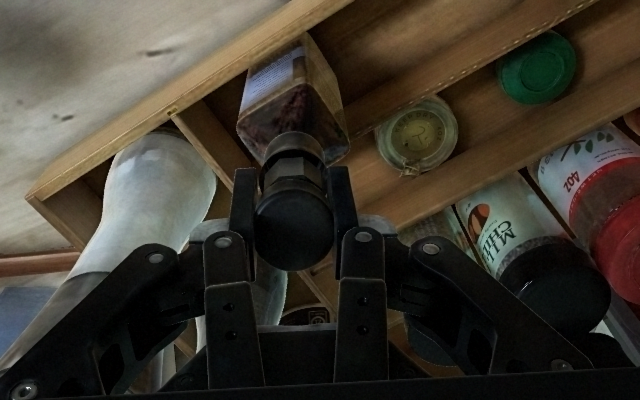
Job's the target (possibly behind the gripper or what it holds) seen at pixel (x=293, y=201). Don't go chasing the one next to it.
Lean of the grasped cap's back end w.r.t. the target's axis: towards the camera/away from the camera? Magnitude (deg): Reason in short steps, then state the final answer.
Leading end at (293, 216)
10 mm back along its center line: (293, 224)
If it were straight, that would be at (293, 232)
The difference has a component of 6.8 px towards the camera
At about 2.54 px/mm, that's 6.8 / 2.54 = 2.7 mm
Its back end leans asin(2.7 / 10) = 16° that way, so its leading end points away from the camera
Answer: 16° towards
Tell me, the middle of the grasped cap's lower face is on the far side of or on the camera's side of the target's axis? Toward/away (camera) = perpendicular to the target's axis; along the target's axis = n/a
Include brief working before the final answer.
Leading end at (293, 216), target at (293, 201)
Gap along the axis ≈ 5.9 mm
Pushed straight on, it lands at (293, 207)
Its miss has a component of 6.3 px away from the camera
Scale that way ≈ 2.43 px/mm
Offset = 6.3 / 2.43 = 2.6 mm
Answer: far side
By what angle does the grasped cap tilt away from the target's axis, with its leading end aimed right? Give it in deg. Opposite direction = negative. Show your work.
Leading end at (293, 216)
10 mm back along its center line: (293, 224)
If it were straight, that would be at (293, 232)
The difference has a component of 0.4 px right
At about 3.02 px/mm, that's 0.4 / 3.02 = 0.1 mm
Its back end leans asin(0.1 / 10) = 1° that way, so its leading end points left
Answer: -1
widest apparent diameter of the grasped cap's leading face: 77 px
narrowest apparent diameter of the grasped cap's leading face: 74 px
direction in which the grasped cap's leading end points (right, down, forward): [-0.06, -0.25, 0.97]
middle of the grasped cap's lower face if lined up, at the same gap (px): (293, 210)
